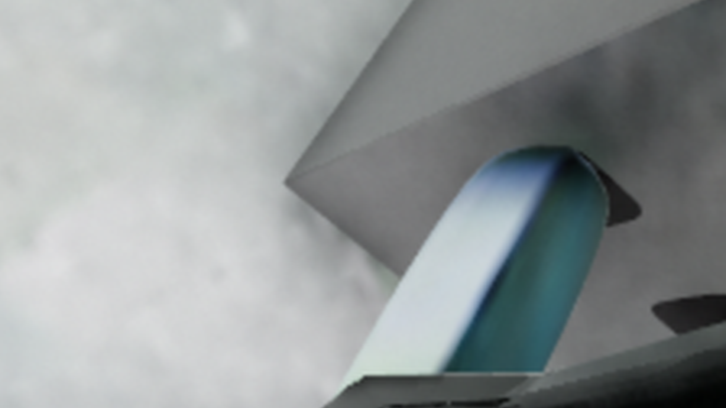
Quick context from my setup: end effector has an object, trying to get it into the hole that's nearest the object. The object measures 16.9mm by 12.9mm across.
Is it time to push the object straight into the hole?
Not yet. Roll the object 16° anticlockwise, as seen from its back end. Move the object 2.8 mm to the right and 7.9 mm further from the camera. Then guide it straight in.
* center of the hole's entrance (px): (569, 192)
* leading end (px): (560, 161)
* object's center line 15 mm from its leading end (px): (502, 266)
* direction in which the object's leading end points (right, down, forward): [0.43, -0.80, 0.42]
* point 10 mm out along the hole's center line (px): (532, 257)
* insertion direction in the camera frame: [0.44, -0.78, 0.44]
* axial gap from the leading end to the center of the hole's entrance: 1.3 mm
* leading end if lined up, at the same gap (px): (564, 200)
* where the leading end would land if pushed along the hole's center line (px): (565, 152)
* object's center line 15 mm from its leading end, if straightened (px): (500, 264)
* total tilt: 2°
